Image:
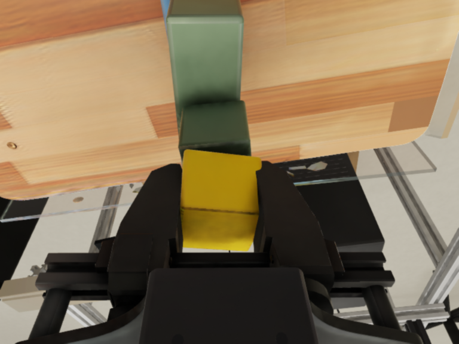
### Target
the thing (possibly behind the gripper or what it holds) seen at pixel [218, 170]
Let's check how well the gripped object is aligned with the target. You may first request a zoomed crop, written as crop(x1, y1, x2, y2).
crop(140, 90, 300, 250)
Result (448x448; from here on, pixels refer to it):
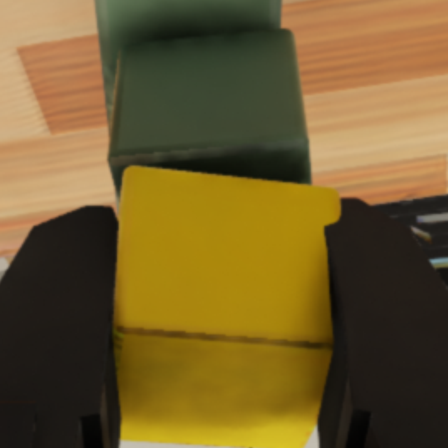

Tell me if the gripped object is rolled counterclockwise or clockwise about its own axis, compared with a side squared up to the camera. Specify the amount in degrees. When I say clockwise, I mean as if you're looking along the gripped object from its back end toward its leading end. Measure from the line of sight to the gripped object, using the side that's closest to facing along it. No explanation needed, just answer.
Clockwise, 10°

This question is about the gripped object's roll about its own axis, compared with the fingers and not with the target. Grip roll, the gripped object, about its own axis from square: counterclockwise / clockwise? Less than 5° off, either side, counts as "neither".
Clockwise

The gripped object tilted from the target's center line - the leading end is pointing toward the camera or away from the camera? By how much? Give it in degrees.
Toward, 6°

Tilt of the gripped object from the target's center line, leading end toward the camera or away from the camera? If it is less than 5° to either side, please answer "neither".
Toward

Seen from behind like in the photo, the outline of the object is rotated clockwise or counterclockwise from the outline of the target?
clockwise

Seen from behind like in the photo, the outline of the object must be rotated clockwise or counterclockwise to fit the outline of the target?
counterclockwise

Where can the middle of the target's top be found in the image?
[219, 225]

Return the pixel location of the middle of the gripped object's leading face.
[217, 239]

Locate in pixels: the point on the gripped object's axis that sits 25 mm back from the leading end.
[219, 390]

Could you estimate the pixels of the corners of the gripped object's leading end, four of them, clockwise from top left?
[124, 161], [342, 185], [293, 303], [107, 287]

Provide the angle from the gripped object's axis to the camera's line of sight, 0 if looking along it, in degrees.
52°

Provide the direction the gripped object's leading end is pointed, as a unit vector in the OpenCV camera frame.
[-0.03, -0.78, 0.63]

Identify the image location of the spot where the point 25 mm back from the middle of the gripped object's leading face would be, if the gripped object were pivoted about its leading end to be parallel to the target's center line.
[219, 378]

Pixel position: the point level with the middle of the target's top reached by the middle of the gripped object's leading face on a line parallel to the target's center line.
[217, 225]
